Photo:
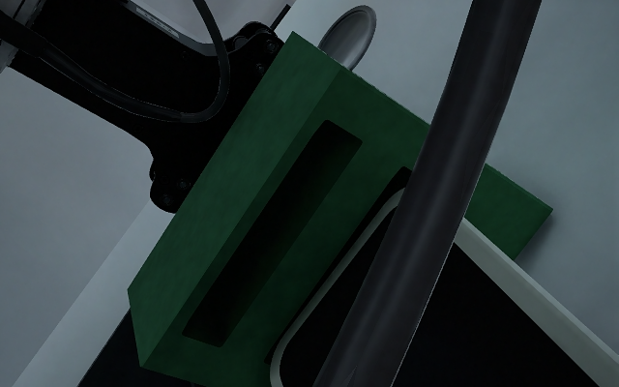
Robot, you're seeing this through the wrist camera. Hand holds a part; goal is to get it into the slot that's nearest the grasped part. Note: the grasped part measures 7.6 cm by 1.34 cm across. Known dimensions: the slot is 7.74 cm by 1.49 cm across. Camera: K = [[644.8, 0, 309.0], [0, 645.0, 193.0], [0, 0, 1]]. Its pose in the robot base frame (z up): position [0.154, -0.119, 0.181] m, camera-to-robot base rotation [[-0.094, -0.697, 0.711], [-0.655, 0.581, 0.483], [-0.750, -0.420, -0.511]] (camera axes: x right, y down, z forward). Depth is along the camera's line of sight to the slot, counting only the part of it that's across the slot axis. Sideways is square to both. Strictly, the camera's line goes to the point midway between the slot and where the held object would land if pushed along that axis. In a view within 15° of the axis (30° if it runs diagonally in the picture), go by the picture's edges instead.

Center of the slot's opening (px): [346, 275]
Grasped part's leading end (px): [347, 278]
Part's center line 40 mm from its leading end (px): [396, 356]
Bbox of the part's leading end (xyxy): [273, 188, 424, 360]
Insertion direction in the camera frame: [-0.33, -0.43, 0.84]
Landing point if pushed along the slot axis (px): [346, 276]
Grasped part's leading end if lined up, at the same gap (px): [347, 276]
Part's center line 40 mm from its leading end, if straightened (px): [405, 360]

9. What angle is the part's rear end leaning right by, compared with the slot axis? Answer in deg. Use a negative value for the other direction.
-1.9

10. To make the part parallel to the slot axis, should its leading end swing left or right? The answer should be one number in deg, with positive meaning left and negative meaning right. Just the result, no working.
+1.9

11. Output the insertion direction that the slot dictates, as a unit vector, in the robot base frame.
[0.93, 0.37, 0.00]

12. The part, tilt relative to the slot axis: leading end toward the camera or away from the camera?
Away

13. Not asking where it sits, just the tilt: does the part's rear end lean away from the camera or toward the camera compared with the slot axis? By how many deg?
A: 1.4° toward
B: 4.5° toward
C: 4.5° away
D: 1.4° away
B

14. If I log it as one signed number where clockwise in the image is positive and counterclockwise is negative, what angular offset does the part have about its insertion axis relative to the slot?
2.3°

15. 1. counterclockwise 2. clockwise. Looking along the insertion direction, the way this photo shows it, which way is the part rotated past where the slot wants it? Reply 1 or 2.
2

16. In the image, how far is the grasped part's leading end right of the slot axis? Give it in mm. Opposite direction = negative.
-0.3

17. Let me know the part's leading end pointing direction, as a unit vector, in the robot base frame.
[0.92, 0.37, -0.09]

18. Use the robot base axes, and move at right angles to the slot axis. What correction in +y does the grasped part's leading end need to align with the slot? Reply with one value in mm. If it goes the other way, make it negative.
-0.4
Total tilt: 4.9°
